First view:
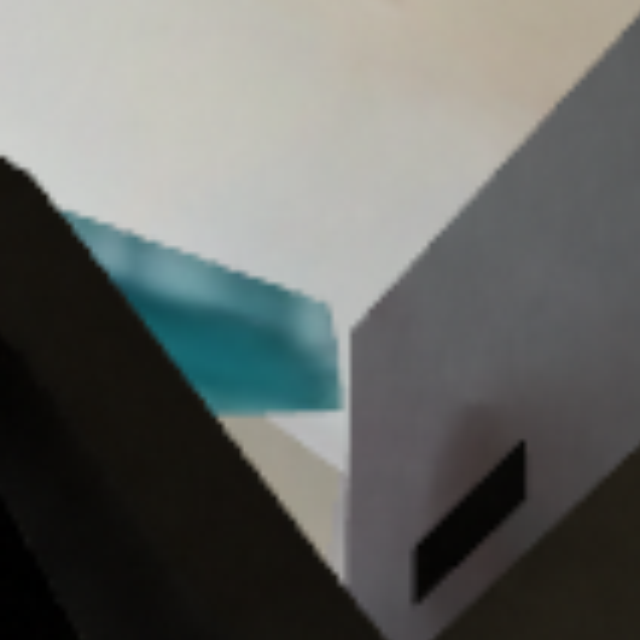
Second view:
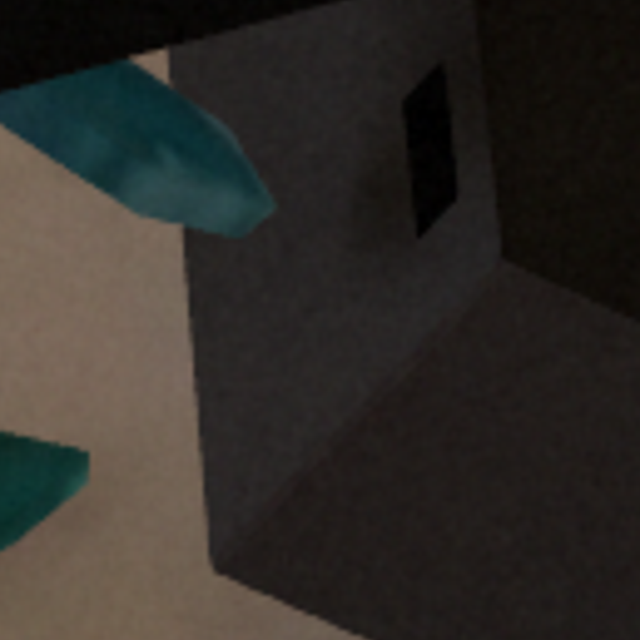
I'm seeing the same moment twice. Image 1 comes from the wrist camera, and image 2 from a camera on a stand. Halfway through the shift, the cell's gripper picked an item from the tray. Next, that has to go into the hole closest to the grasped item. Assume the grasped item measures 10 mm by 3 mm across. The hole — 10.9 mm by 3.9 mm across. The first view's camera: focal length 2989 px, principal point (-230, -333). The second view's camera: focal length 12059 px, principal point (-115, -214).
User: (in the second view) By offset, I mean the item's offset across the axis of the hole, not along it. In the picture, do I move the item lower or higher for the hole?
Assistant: Move it higher in the picture.
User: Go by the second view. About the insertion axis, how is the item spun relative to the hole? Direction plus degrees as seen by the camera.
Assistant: CCW 5°
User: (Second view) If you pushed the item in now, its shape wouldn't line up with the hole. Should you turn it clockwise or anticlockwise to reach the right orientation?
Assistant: Turn it clockwise.
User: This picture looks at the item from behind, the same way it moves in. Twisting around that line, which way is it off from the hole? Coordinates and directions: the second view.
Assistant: Counterclockwise.
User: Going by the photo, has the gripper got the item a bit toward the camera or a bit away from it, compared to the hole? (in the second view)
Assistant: A bit away from the camera, 3 mm.
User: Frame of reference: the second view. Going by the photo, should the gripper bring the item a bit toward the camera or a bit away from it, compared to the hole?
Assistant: A bit toward the camera, 3 mm.
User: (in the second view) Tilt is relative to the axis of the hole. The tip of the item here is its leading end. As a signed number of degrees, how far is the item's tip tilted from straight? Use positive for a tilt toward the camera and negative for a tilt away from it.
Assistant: -5°
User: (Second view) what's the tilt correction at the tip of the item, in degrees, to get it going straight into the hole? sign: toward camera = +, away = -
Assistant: +5°
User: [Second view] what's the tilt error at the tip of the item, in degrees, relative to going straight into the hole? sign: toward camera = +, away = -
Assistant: -5°
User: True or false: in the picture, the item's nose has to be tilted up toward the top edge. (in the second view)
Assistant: True
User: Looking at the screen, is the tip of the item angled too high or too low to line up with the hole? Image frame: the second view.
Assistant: Too low
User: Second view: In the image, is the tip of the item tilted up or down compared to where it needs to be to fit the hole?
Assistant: down
